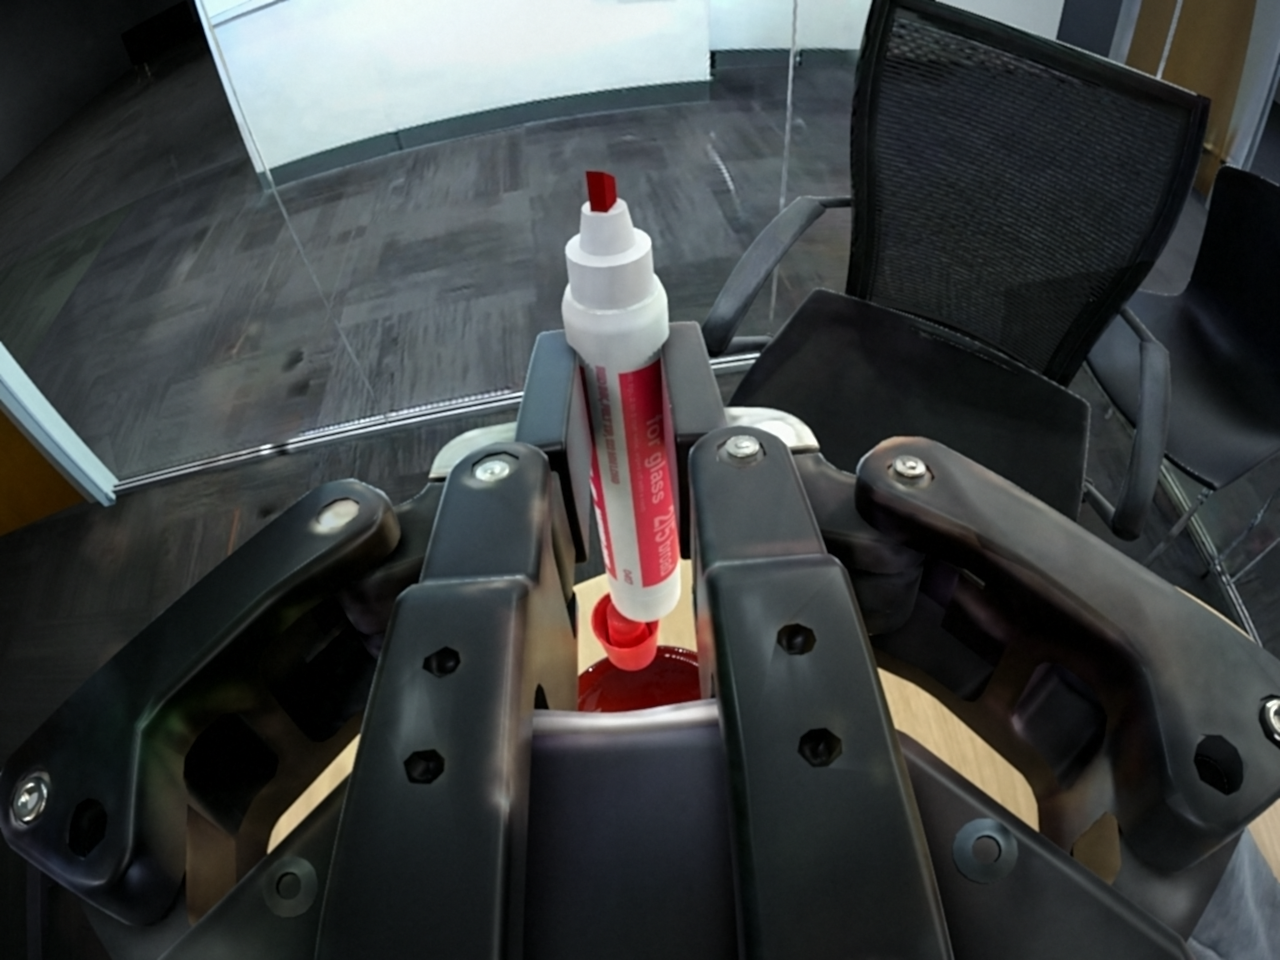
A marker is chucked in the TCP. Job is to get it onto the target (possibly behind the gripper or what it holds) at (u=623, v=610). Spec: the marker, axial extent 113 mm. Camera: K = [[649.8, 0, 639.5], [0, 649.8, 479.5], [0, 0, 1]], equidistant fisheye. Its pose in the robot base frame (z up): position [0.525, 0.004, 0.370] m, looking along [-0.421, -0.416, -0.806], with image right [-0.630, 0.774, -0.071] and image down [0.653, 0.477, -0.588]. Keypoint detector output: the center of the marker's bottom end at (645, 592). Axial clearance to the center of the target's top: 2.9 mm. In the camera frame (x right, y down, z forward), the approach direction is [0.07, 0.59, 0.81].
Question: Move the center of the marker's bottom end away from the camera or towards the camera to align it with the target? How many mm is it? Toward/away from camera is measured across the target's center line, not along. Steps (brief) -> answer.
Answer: Leading end at (645, 592), target at (623, 610)
Gap along the axis ≈ 2.9 mm
Pushed straight on, it lands at (646, 597)
Its miss has a component of 8.7 px away from the camera
Scale that way ≈ 3.39 px/mm
Offset = 8.7 / 3.39 = 2.6 mm
=> Towards, 2.6 mm

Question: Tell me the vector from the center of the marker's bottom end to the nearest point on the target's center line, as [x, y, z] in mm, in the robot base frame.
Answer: [6.7, -2.5, 0.0]

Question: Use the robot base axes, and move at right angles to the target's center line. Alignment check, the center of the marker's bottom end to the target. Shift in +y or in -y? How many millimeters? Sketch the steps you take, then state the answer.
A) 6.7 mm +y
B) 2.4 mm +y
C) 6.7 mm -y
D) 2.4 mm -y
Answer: Move right ≈ -6.6 mm, along [-0.75, 0.66, 0.00]
Move away from the camera ≈ -2.6 mm, along [-0.66, -0.75, 0.00]
y: -6.6 × 0.66 + -2.6 × -0.75 = -2.4 mm
=> D

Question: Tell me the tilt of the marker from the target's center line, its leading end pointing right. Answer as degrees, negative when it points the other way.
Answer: -1

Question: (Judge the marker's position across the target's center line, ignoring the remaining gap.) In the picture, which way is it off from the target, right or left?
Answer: right

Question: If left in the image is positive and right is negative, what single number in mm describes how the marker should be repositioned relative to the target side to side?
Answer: +6.6 mm

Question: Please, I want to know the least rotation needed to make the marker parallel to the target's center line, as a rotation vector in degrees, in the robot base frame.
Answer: [-2, 3, 0]

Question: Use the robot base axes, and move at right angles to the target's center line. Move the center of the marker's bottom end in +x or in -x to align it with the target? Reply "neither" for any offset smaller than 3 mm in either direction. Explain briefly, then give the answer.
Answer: Move right ≈ -6.6 mm, along [-0.75, 0.66, 0.00]
Move away from the camera ≈ -2.6 mm, along [-0.66, -0.75, 0.00]
x: -6.6 × -0.75 + -2.6 × -0.66 = 6.7 mm
=> +x

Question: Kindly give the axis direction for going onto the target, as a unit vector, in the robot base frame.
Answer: [0.00, 0.00, -1.00]

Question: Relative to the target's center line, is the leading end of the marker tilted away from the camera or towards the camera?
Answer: Towards

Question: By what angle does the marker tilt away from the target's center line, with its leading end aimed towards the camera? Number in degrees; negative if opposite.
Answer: 4

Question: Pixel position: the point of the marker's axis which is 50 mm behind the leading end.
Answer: (631, 465)

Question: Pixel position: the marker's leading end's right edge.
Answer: (679, 586)

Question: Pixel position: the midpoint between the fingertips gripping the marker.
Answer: (622, 373)

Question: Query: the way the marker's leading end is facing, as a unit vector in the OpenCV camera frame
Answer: [0.06, 0.65, 0.76]

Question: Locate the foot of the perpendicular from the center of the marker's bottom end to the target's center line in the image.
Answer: (622, 605)
